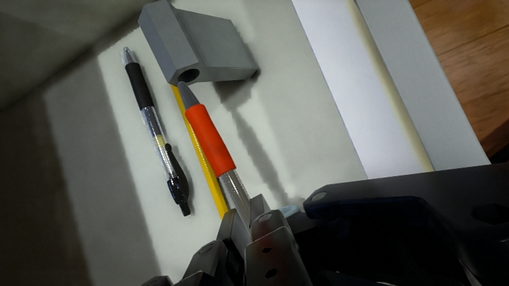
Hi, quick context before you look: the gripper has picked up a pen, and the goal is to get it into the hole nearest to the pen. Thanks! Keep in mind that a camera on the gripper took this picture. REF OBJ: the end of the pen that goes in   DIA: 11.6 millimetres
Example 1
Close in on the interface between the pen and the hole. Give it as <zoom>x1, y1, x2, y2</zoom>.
<zoom>130, 40, 230, 140</zoom>
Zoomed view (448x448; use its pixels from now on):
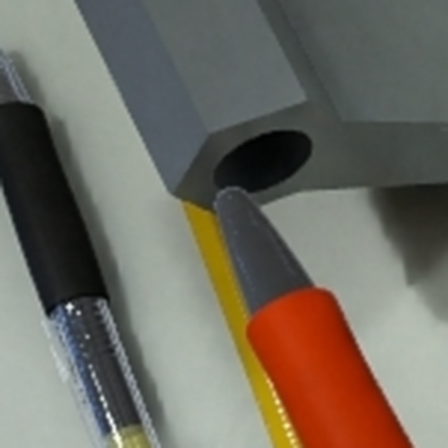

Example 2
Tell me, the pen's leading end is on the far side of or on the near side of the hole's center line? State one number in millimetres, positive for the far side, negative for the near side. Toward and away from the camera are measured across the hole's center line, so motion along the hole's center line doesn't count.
+2.3

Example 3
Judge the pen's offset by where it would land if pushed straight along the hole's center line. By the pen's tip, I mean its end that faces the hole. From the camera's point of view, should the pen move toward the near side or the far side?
Toward the near side.

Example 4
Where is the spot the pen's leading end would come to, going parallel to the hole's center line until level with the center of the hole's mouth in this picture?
(226, 190)

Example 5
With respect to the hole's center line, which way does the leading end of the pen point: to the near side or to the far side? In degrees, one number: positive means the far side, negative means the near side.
+1

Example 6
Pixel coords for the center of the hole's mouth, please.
(263, 163)

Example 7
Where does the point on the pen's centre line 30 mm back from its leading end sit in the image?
(335, 405)

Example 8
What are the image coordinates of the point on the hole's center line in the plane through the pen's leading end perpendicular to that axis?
(266, 168)

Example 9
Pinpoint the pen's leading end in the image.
(229, 195)

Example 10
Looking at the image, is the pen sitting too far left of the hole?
Yes

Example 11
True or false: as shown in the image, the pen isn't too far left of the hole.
False
